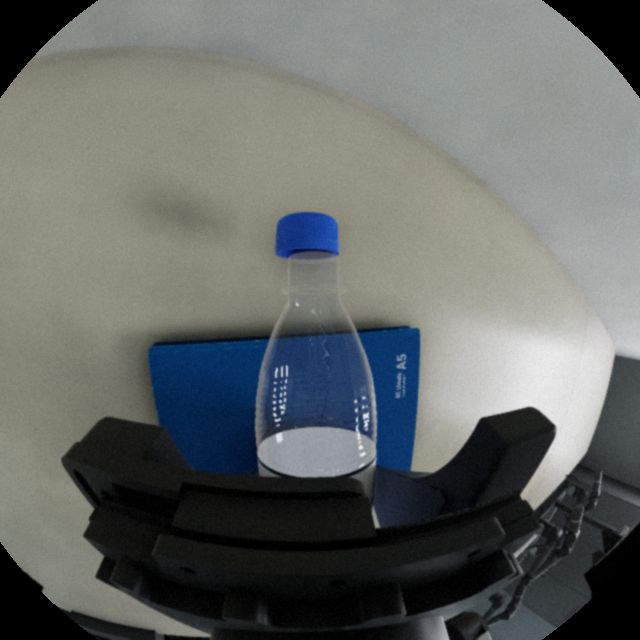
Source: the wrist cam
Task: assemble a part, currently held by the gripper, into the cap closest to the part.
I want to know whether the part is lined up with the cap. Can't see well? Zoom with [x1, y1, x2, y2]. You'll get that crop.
[150, 220, 400, 470]
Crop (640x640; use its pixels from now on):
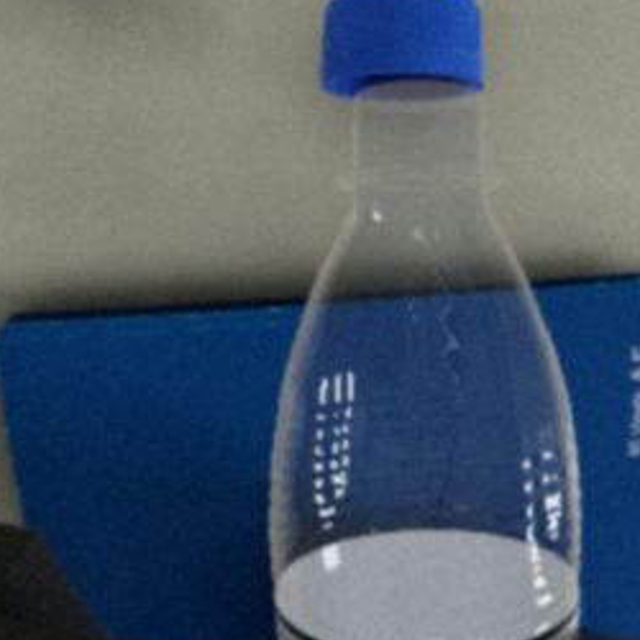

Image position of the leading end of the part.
[418, 97]

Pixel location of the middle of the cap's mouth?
[402, 87]

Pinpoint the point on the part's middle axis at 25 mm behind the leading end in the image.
[420, 223]

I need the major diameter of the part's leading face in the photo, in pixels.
127

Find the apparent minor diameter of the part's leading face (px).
33

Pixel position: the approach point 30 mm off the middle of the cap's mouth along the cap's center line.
[402, 242]

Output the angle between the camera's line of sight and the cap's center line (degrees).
79

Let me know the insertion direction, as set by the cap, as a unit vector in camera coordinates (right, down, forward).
[0.00, -1.00, -0.05]

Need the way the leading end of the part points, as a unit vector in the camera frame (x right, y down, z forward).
[-0.02, -1.00, 0.03]

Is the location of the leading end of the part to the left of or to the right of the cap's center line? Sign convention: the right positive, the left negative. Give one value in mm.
+3.1

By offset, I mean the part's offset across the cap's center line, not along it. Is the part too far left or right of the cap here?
right

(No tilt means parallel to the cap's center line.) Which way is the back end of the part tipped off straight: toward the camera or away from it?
The back end is tipped toward the camera.

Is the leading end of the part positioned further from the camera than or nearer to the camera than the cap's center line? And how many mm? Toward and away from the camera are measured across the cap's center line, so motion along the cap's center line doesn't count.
Can't tell exactly from this view: probably between 1.0 mm nearer and 10.0 mm further. A closer look or another angle would help.
